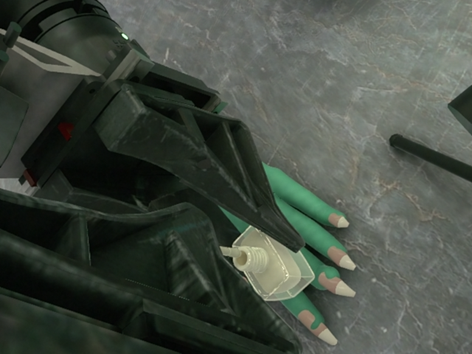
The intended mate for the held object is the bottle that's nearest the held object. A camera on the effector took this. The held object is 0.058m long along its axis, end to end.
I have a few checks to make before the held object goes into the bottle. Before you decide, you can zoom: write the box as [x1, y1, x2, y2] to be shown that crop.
[170, 200, 270, 300]
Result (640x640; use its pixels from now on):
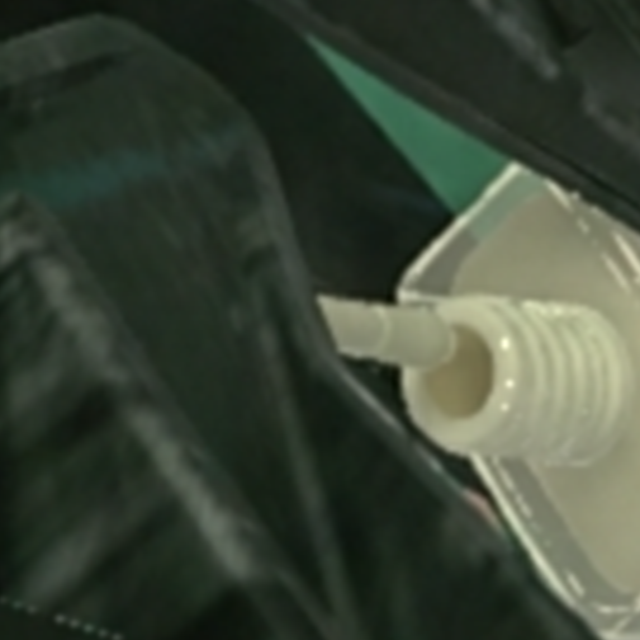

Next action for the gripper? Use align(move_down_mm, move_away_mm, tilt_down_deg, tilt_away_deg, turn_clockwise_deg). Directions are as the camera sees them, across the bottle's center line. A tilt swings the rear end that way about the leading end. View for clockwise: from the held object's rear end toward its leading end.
align(1.9, -0.3, -1, 1, 0)

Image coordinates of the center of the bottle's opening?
(456, 371)

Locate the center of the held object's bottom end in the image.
(446, 342)

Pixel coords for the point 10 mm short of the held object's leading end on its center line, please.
(366, 330)

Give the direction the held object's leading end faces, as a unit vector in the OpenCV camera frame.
[0.57, 0.23, 0.79]

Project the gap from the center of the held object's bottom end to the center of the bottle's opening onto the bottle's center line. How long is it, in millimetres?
1 mm

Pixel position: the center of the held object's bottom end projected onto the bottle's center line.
(445, 369)

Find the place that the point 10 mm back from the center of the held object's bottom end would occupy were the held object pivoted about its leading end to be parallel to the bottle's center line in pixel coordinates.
(363, 328)

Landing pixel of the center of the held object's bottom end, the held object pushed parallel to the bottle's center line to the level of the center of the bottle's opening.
(457, 344)
